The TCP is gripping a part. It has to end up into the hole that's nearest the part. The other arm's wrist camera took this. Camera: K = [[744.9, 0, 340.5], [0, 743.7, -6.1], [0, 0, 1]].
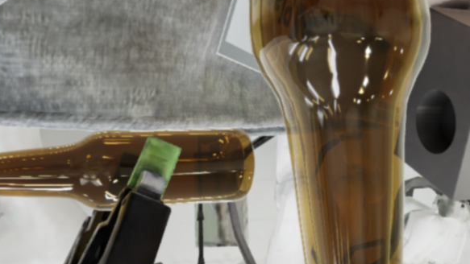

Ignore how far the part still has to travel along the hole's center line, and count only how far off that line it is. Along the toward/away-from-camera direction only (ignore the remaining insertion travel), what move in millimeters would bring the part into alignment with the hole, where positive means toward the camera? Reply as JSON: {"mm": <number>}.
{"mm": 10.4}
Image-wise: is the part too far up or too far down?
Too far down
